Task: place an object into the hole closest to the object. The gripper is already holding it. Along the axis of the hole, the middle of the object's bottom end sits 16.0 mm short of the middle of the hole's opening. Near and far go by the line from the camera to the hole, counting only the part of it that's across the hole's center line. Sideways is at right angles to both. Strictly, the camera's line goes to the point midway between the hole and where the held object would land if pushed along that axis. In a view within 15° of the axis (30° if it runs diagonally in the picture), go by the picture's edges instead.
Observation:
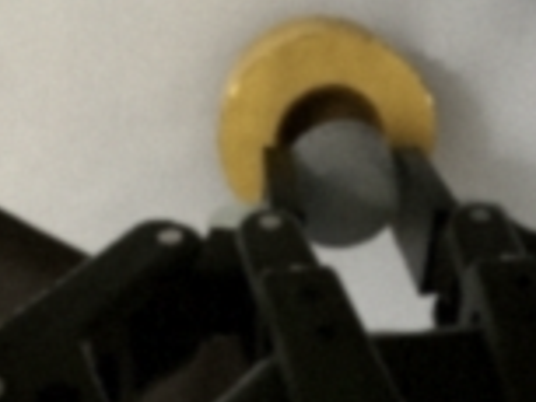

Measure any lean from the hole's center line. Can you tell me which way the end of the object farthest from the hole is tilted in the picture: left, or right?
Left

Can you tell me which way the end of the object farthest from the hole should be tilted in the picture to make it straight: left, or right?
Right

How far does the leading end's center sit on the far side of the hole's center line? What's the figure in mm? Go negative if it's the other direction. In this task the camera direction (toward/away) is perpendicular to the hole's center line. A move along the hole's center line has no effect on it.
1.0

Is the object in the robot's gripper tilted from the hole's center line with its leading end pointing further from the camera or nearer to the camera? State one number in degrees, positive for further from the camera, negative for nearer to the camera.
-18

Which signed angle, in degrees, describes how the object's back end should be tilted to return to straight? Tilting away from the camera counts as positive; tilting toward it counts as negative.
-18°

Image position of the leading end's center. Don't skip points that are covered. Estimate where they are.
(338, 165)

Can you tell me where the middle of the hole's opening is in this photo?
(329, 141)

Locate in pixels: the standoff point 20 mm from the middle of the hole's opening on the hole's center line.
(339, 167)

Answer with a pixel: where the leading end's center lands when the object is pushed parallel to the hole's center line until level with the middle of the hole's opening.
(330, 144)

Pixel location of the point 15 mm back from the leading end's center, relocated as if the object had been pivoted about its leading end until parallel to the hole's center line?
(346, 188)
